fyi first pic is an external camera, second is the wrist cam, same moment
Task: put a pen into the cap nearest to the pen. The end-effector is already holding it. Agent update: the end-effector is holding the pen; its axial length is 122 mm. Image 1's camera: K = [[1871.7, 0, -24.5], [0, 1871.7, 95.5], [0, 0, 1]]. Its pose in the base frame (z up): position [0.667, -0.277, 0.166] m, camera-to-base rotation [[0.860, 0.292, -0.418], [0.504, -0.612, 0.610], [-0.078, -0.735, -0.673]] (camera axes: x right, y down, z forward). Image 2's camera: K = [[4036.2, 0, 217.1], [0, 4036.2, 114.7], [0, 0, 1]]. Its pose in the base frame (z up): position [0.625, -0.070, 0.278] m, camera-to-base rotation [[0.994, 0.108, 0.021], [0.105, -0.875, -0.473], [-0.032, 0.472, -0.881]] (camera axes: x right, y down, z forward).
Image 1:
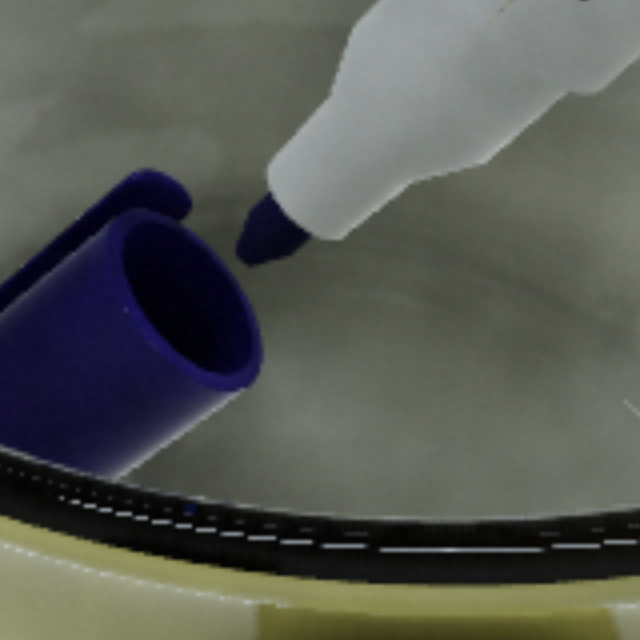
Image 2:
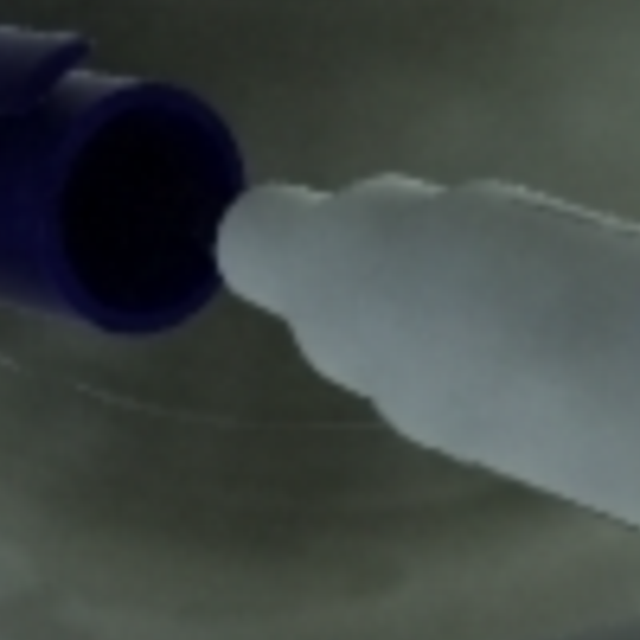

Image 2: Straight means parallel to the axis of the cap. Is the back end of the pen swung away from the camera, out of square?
No
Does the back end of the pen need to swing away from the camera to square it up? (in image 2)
Yes
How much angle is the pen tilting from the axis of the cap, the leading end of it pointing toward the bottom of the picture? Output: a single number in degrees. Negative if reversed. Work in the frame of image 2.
-5
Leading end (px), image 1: (242, 259)
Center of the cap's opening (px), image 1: (188, 296)
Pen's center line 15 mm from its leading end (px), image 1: (378, 132)
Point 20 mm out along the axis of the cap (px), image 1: (389, 142)
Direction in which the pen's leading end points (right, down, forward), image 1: [-0.53, 0.63, 0.57]
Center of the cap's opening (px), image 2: (148, 210)
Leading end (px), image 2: (203, 218)
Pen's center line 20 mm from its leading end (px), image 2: (384, 285)
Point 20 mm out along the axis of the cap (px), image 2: (349, 248)
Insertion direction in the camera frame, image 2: [-0.60, -0.09, 0.80]
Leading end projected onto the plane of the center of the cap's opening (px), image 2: (151, 208)
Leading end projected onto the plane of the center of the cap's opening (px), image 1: (190, 298)
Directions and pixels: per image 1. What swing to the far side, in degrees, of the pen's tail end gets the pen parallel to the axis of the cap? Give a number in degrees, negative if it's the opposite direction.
5
